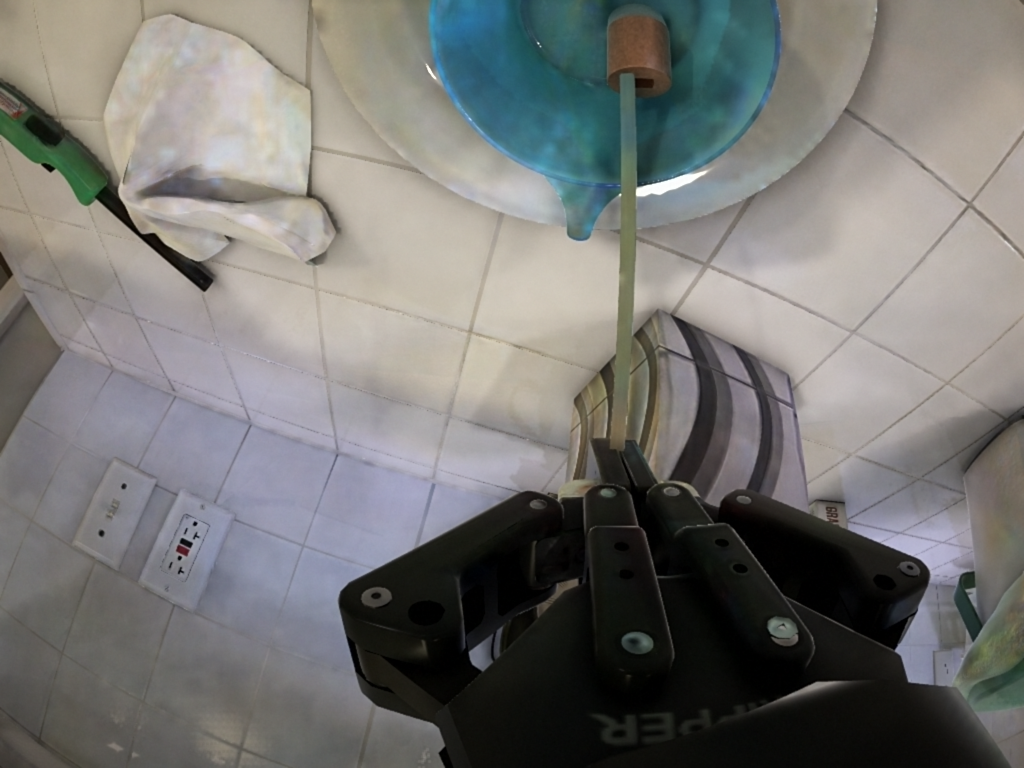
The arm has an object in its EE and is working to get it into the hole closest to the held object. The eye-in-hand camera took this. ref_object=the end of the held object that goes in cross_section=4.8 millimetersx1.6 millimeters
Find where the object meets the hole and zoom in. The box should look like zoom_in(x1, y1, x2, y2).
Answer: zoom_in(580, 30, 710, 160)
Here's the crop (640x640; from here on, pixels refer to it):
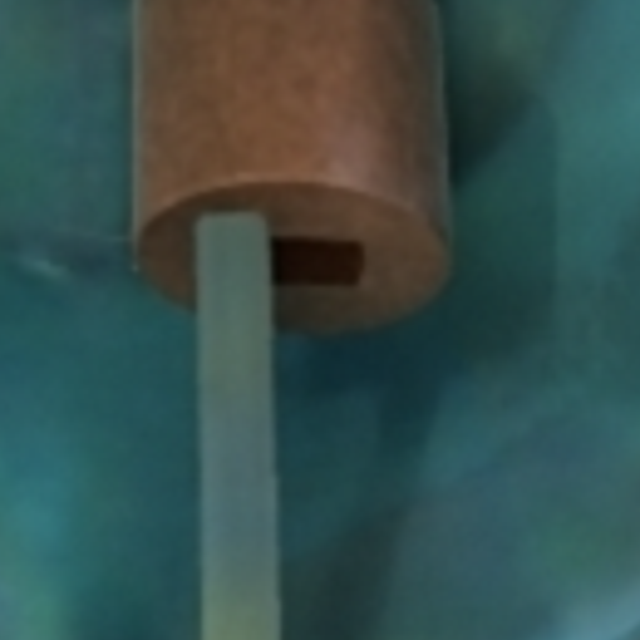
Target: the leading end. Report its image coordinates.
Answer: [231, 217]
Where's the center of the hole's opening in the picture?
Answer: [292, 261]
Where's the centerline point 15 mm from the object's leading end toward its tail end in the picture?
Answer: [236, 426]
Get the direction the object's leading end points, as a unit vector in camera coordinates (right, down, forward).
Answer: [0.02, -0.98, -0.20]
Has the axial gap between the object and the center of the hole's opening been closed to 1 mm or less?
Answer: Yes
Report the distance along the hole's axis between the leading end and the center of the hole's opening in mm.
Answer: 1 mm
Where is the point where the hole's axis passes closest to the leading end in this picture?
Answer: [292, 269]
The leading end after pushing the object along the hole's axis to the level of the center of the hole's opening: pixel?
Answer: [231, 209]
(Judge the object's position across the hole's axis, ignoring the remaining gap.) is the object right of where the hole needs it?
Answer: no
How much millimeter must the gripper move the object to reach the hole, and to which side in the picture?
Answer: 4 mm to the right
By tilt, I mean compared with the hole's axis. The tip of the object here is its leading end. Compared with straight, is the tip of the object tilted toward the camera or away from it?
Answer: The tip is tilted 7.3° toward the camera.
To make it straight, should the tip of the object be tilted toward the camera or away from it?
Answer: The tip should be tilted 7.3° away from the camera.
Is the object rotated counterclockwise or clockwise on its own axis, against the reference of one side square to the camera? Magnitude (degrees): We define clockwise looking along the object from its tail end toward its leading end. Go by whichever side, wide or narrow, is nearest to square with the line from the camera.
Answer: Unclear from this view: somewhere between 2.0° counterclockwise and 33.0° counterclockwise. A closer look or another angle would help.
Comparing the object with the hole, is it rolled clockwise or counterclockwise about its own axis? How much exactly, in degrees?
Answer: Unclear from this view: somewhere between 8.0° clockwise and 23.0° counterclockwise. I'd look again from closer, or from another side.
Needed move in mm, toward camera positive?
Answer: -7 mm
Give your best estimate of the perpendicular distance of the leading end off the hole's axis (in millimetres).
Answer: 8 mm
